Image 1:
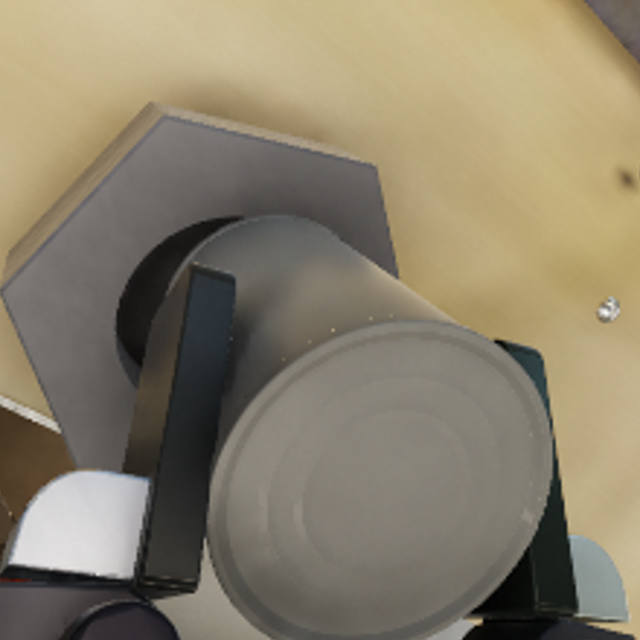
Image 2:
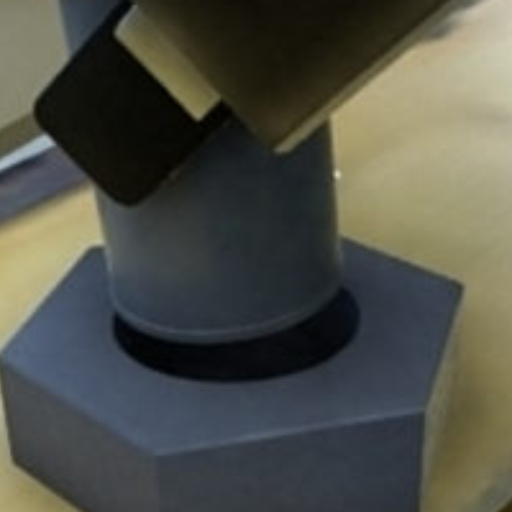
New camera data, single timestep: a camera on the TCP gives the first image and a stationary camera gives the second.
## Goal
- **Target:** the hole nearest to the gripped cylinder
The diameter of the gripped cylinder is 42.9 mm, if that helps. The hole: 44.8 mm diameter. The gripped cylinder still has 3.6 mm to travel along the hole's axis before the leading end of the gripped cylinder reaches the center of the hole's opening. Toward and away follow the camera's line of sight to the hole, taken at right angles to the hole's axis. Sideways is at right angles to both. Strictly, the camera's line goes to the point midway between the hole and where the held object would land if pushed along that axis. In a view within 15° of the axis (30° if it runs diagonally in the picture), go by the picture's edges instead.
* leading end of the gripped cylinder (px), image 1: (269, 319)
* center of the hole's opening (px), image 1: (229, 323)
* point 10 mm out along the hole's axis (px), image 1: (240, 345)
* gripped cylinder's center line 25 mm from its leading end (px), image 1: (304, 369)
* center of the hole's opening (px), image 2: (235, 316)
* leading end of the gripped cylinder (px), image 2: (227, 280)
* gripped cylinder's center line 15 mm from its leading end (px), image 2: (217, 206)
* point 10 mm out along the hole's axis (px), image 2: (233, 267)
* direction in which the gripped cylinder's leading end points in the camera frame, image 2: [0.14, 0.79, 0.59]
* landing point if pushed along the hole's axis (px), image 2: (227, 297)
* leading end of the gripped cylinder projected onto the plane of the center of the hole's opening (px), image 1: (265, 312)

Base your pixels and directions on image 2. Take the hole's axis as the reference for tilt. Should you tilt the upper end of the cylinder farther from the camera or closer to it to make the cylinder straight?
farther

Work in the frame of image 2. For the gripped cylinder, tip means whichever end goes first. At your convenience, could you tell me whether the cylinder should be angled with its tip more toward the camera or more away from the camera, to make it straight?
Toward

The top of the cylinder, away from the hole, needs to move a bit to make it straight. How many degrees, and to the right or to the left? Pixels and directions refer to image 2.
4° to the right

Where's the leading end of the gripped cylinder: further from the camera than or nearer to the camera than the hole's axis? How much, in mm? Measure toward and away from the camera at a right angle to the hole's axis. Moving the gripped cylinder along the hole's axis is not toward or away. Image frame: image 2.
7.5 mm further

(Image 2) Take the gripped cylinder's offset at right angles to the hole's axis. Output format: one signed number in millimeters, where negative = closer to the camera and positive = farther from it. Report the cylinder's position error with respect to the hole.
7.5
